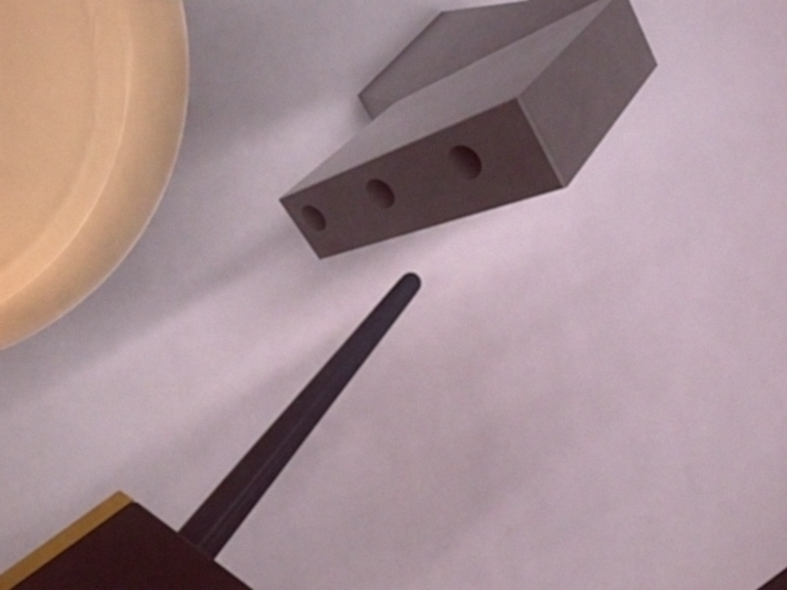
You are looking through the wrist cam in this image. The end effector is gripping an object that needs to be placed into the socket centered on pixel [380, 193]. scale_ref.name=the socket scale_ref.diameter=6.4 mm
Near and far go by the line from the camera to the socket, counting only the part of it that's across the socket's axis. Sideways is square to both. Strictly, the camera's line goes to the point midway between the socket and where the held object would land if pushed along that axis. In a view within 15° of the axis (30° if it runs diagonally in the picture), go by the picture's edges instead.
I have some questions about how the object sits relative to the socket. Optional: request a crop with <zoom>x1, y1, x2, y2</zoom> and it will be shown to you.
<zoom>240, 130, 530, 420</zoom>
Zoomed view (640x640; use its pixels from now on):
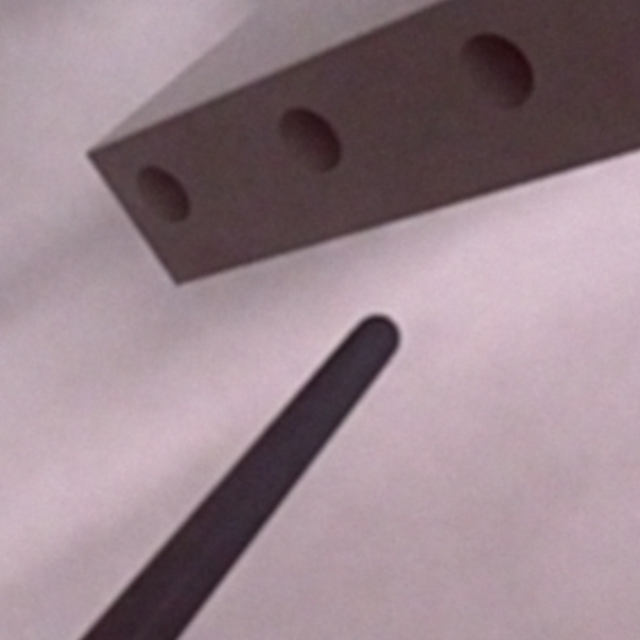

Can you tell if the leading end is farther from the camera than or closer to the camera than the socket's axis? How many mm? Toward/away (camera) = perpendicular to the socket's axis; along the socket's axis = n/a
9.8 mm farther

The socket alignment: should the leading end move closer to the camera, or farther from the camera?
Closer

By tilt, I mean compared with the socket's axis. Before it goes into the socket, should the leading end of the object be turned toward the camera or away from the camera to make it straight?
away

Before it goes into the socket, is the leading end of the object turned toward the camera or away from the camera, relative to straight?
toward

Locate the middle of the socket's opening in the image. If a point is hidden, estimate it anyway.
(310, 140)

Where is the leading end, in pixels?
(388, 323)

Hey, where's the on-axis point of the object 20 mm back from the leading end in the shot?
(265, 474)

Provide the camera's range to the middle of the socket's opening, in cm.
13.4 cm

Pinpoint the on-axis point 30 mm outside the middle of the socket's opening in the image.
(92, 347)

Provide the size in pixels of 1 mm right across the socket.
11.7

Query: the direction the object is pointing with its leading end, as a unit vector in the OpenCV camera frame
[0.54, -0.65, 0.54]

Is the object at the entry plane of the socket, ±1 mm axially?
Yes

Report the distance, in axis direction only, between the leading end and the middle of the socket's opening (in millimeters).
0.6

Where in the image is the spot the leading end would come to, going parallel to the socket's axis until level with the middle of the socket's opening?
(392, 319)
